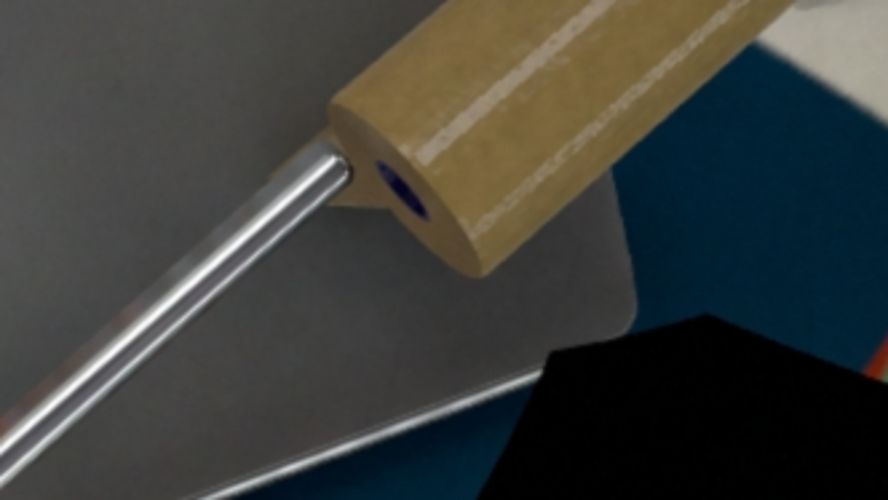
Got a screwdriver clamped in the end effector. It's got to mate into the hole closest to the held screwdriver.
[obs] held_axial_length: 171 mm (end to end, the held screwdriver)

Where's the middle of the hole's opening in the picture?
(402, 190)

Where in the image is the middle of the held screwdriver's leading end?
(341, 155)

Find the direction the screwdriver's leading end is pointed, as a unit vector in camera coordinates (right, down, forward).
[0.75, -0.64, 0.16]

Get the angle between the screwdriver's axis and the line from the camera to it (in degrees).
79°

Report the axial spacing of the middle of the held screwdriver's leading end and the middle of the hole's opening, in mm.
1.5 mm

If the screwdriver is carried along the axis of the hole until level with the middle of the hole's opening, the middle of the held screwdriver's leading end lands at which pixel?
(355, 142)

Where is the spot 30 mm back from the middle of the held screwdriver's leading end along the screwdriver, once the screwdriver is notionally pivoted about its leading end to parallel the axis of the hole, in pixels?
(52, 400)

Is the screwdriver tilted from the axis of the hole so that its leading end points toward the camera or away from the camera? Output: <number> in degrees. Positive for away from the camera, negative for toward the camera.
0

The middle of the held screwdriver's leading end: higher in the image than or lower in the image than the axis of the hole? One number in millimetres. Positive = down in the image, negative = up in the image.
-5.3

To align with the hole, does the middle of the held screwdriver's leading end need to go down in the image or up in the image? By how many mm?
Down, 5.3 mm

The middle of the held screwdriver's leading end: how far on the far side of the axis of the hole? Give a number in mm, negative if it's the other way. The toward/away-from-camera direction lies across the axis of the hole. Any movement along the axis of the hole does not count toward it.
1.7
